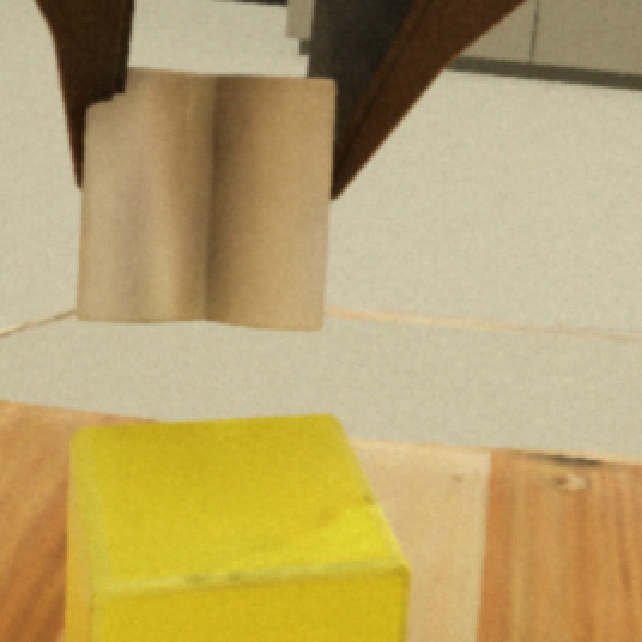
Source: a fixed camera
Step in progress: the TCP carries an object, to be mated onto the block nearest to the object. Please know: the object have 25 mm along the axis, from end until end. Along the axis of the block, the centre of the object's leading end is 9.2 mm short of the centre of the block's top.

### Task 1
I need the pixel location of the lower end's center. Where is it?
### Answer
(206, 313)
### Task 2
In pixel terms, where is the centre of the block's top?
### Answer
(231, 488)
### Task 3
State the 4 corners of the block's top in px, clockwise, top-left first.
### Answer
(70, 423), (338, 408), (414, 562), (93, 590)
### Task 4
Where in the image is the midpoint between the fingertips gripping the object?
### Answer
(197, 151)
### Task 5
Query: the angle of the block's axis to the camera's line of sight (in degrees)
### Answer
59°
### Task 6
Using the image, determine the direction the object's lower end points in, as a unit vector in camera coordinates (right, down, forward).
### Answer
[-0.05, 1.00, 0.02]
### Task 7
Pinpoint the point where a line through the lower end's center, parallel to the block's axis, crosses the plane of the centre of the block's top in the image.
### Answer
(202, 391)
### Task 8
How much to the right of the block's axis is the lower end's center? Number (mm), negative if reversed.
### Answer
-3.3
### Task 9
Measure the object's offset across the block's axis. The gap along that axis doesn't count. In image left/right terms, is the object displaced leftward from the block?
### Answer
Yes
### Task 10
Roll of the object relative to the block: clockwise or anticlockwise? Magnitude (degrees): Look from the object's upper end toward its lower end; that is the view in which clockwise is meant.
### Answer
Clockwise, 13°
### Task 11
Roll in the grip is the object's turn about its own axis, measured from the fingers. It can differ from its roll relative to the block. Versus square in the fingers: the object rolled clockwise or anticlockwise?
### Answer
Clockwise
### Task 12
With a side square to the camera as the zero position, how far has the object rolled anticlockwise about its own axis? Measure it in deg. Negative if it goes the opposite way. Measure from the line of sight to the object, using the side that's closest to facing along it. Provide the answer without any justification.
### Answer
-3
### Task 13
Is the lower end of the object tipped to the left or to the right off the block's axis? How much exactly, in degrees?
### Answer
0°
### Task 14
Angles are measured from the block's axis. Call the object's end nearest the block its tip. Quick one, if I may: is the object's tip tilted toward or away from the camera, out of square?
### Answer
Toward
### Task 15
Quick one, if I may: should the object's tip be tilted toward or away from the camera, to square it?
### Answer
Away
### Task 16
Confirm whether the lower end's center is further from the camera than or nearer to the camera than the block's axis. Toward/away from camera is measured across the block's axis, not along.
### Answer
Further
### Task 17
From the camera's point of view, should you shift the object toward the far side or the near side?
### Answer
The near side
